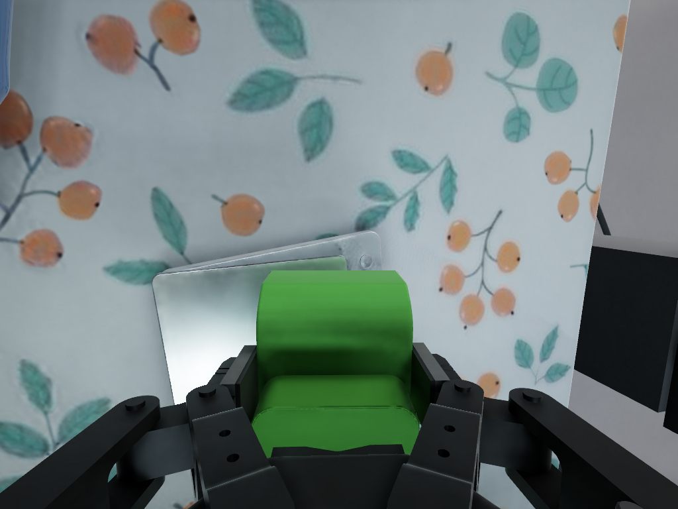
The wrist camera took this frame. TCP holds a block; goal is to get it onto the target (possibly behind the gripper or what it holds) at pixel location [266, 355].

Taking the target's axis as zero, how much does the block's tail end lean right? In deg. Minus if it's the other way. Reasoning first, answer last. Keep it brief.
Leading end at [334, 330]
50 mm back along its center line: [335, 383]
If it were straight, that would be at [368, 379]
The difference has a component of 32.1 px left
At about 2.71 px/mm, that's 32.1 / 2.71 = 11.8 mm
Its tail end leans asin(11.8 / 50) = 14° that way, so its leading end points right
Answer: -14
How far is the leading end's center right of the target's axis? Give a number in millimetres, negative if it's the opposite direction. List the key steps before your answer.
Leading end at [334, 330], target at [266, 355]
Gap along the axis ≈ 14.5 mm
Pushed straight on, it lands at [327, 320]
Its miss has a component of 69.1 px right
Scale that way ≈ 1.9 px/mm
Offset = 69.1 / 1.9 = 36.4 mm
Answer: +36.4
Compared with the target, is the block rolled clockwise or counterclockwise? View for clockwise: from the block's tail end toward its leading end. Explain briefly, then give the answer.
Across its leading end, its midline runs from [272, 330] to [395, 330]
Matched to the target, that would run from [272, 335] to [394, 325]
So it's rolled about 5° clockwise
Answer: Clockwise
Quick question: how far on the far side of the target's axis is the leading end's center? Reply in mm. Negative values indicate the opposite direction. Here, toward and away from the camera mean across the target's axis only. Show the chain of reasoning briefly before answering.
Leading end at [334, 330], target at [266, 355]
Gap along the axis ≈ 14.5 mm
Pushed straight on, it lands at [327, 320]
Its miss has a component of 6.6 px closer to the camera
Scale that way ≈ 1.72 px/mm
Offset = 6.6 / 1.72 = 3.8 mm
Answer: -3.8
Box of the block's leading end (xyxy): [270, 270, 397, 387]
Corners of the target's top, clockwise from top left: [148, 274], [347, 249], [360, 418], [183, 463]
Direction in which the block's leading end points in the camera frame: [-0.02, -0.18, 0.98]
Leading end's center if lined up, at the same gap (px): [268, 367]
